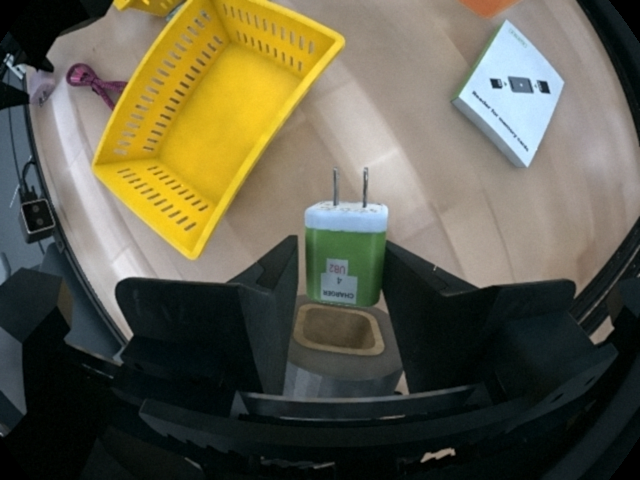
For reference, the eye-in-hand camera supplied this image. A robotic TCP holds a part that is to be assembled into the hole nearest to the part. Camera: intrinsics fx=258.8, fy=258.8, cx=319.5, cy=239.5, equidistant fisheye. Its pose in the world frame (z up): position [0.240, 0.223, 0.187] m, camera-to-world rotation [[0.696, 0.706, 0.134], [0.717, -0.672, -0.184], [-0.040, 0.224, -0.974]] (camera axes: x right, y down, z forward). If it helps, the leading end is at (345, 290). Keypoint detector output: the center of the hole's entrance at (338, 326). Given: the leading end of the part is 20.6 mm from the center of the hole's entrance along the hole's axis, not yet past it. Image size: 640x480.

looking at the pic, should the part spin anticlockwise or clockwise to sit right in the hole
anticlockwise
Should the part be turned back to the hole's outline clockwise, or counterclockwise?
counterclockwise
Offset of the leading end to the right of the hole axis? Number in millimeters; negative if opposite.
-0.7
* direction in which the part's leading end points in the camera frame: [0.00, 0.96, 0.28]
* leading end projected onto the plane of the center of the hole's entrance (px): (337, 327)
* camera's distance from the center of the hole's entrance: 13.2 cm
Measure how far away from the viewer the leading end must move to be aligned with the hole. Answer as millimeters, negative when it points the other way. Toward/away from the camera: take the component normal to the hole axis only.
0.4
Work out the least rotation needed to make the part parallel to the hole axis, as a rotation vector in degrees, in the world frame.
[-3, -2, -9]
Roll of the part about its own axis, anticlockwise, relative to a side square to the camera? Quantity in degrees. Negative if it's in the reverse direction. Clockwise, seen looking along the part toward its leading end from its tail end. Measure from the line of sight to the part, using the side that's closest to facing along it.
-8.9
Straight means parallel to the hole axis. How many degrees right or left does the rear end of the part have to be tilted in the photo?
8.3° right.
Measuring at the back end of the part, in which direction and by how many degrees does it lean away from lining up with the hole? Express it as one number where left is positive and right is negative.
+8.3°
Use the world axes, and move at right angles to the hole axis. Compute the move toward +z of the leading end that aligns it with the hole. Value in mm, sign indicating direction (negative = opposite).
-0.3
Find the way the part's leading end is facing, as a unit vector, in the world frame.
[0.71, -0.70, -0.06]
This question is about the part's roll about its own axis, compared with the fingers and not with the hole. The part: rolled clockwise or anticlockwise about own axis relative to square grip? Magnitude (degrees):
clockwise, 14.2°
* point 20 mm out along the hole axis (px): (347, 291)
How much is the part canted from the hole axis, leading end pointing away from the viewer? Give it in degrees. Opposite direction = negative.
4.7
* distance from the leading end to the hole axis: 0.8 mm
